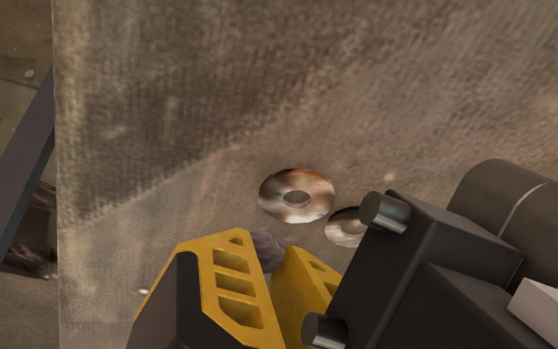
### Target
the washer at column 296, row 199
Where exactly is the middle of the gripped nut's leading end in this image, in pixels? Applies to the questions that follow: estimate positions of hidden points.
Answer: (259, 245)

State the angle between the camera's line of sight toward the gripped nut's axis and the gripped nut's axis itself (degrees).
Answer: 51°

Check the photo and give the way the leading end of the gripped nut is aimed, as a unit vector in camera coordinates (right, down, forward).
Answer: [-0.05, -0.68, 0.74]

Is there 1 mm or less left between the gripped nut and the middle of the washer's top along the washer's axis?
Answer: No

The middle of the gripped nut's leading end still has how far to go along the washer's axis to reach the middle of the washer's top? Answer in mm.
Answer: 21.0 mm

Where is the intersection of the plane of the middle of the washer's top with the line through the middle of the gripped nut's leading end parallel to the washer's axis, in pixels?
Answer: (260, 198)

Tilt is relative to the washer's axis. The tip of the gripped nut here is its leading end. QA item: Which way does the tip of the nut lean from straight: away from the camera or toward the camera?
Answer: The tip leans 5° away from the camera.

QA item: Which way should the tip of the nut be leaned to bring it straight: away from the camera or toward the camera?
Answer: The tip should be leaned 5° toward the camera.

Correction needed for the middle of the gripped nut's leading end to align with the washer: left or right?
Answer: Right

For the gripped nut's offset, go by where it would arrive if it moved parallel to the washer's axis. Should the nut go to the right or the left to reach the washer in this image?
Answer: The right

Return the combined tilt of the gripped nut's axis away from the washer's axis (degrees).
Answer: 6°
